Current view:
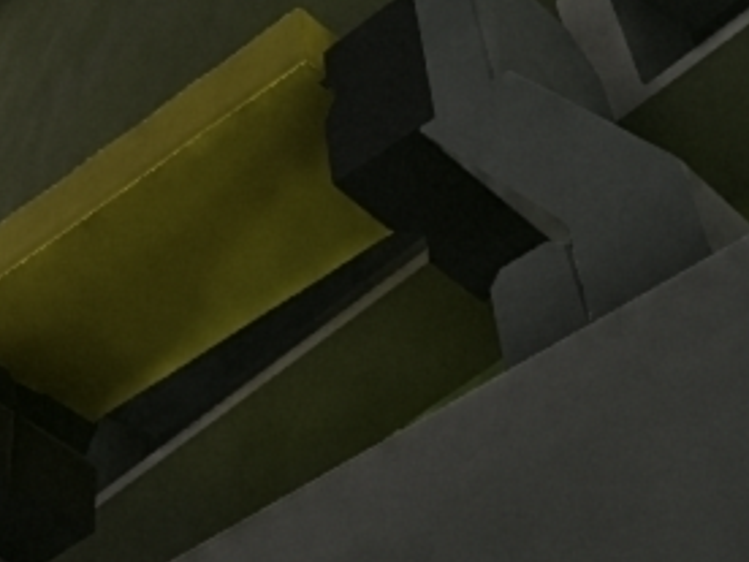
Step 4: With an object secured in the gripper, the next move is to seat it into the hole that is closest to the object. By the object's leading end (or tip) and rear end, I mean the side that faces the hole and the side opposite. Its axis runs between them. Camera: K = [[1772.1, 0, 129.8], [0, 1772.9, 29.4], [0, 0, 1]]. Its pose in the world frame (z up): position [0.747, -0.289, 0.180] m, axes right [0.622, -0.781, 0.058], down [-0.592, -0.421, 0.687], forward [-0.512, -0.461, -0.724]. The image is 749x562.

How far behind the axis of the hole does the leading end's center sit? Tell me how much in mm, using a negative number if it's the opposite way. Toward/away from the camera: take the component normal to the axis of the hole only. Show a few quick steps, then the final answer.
Leading end at x=261, y=285, hole at x=230, y=333
Gap along the axis ≈ 6.1 mm
Pushed straight in, it lands at x=312, y=310
Its miss has a component of 66.1 px toward the viewer
Scale that way ≈ 6.46 px/mm
Offset = 66.1 / 6.46 = 10.2 mm
Answer: -10.2
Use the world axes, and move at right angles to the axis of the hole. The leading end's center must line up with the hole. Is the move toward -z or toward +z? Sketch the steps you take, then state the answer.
Move toward the bottom of the picture ≈ 5.0 mm, along [-0.73, 0.00, 0.68]
Move away from the viewer ≈ 10.2 mm, along [-0.68, 0.00, -0.73]
z: 5.0 × 0.68 + 10.2 × -0.73 = -4.0 mm
Answer: -z
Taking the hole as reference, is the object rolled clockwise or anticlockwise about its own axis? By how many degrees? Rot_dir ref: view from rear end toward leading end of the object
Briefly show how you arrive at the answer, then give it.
Across its leading end, its midline runs from x=87, y=396 to x=457, y=159
Matched to the hole, that would run from x=87, y=393 to x=458, y=162
So it's rolled about 1° anticlockwise
Answer: Anticlockwise, 1 deg
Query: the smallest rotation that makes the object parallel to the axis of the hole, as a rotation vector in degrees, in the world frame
[4, 0, 7]
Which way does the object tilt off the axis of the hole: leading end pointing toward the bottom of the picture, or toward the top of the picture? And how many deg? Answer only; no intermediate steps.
Down, 8 deg
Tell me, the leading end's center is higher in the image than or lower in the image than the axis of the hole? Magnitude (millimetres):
Higher, 5.0 mm
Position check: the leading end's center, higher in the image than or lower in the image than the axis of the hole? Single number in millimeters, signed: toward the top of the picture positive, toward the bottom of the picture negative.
5.0
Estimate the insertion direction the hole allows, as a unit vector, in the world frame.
[0.00, -1.00, 0.00]
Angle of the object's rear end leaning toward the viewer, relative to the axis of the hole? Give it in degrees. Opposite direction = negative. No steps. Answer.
1
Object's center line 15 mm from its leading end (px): x=141, y=199
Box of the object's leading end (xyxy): [87, 130, 464, 427]
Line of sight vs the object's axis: 54 deg
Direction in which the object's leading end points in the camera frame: [0.70, 0.54, 0.46]
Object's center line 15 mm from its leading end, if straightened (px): x=126, y=221
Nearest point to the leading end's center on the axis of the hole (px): x=180, y=310
